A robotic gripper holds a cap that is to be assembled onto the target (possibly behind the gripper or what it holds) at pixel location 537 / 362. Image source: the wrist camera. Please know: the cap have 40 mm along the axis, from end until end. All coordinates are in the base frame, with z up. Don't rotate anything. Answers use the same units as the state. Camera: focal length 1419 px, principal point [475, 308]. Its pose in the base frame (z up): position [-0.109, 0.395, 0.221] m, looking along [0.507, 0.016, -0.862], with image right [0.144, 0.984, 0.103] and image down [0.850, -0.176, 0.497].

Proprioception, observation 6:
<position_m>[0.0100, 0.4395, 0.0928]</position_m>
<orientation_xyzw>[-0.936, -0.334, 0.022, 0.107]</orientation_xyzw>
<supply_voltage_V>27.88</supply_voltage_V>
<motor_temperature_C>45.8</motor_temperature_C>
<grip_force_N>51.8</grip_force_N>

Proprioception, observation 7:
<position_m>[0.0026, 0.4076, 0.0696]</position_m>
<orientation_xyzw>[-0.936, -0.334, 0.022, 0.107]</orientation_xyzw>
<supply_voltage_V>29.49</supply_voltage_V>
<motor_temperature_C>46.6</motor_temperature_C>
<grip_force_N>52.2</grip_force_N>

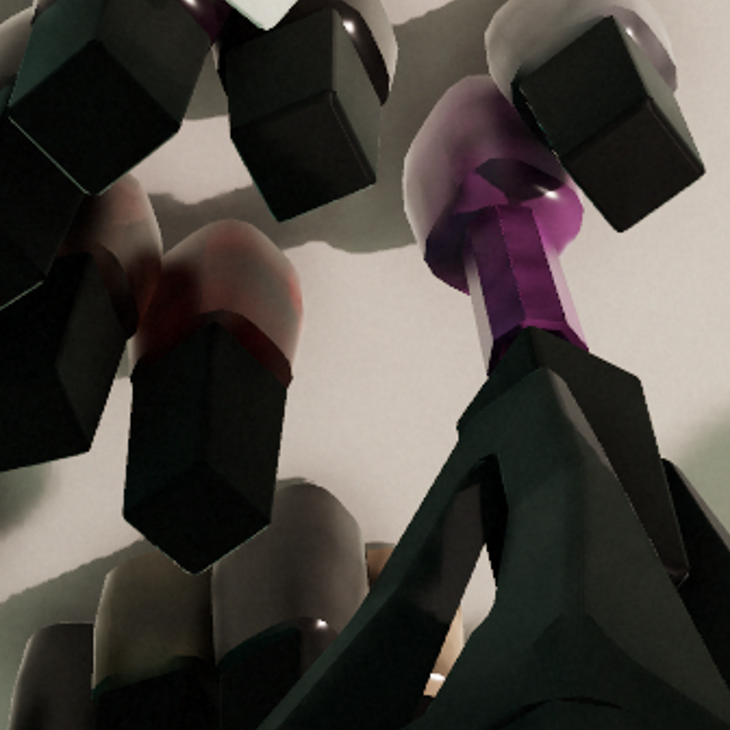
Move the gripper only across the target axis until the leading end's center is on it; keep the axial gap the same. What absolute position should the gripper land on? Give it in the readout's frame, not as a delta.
[0.0011, 0.4075, 0.0696]
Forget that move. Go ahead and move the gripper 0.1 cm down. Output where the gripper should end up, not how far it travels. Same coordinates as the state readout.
[0.0026, 0.4076, 0.0686]
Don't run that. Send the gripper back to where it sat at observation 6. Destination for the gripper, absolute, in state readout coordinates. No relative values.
[0.0100, 0.4395, 0.0928]
